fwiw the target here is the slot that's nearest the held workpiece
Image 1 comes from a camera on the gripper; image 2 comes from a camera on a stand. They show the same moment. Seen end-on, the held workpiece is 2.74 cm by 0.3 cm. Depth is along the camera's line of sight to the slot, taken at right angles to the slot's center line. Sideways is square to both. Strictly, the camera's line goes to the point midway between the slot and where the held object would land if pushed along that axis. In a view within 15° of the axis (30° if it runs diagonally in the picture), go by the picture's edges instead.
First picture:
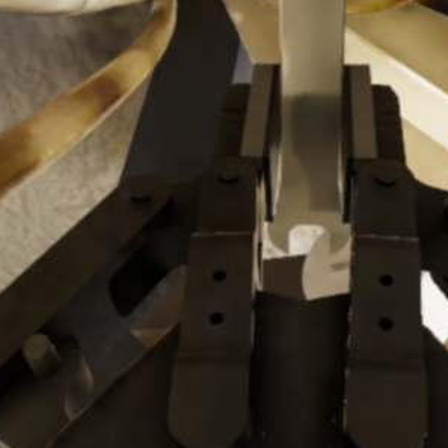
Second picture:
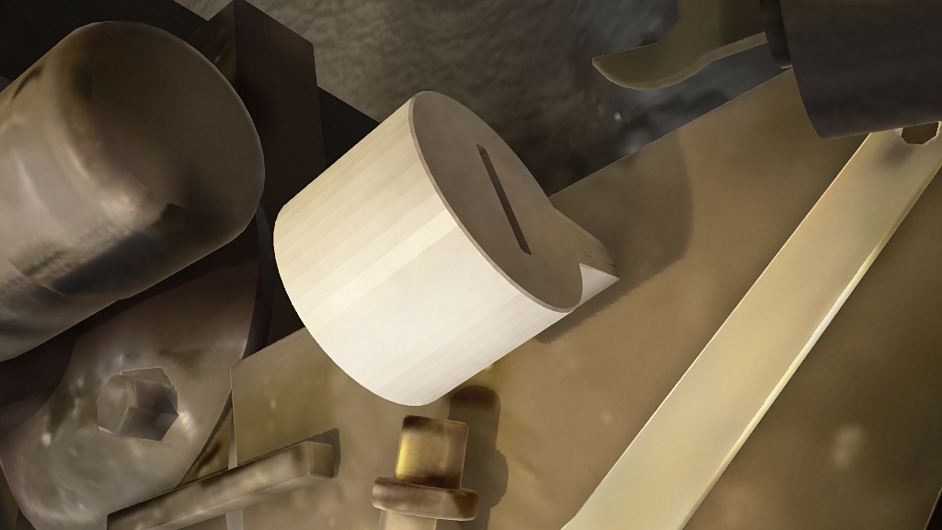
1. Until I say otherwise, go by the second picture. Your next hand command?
Swing the held workpiece's tail end 24 deg toward the top of the picture and 14 deg to the far side, pivoting on its leading end. Move the held workpiece 14.6 mm toward the bottom of the picture and 12.2 mm to the far side. Then slide it straight in.
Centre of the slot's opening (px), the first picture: x=362, y=260
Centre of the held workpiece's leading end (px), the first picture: x=309, y=252
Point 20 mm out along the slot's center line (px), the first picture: x=341, y=232
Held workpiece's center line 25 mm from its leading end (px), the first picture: x=309, y=200
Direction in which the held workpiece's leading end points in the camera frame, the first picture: [0.03, 0.66, 0.75]
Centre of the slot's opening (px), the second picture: x=502, y=197
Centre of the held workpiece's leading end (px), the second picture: x=595, y=26
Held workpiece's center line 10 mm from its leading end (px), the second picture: x=651, y=12
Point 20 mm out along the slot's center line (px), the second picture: x=581, y=138
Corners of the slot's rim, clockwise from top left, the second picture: x=474, y=142, x=485, y=148, x=532, y=256, x=521, y=250
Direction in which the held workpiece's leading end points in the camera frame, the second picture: [-0.85, 0.09, 0.52]
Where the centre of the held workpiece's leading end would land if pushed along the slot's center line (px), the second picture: x=440, y=150
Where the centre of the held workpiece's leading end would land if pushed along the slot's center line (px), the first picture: x=353, y=304
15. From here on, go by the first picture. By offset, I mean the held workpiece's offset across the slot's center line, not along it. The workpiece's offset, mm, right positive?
-13.2 mm
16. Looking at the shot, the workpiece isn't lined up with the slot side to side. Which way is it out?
Left
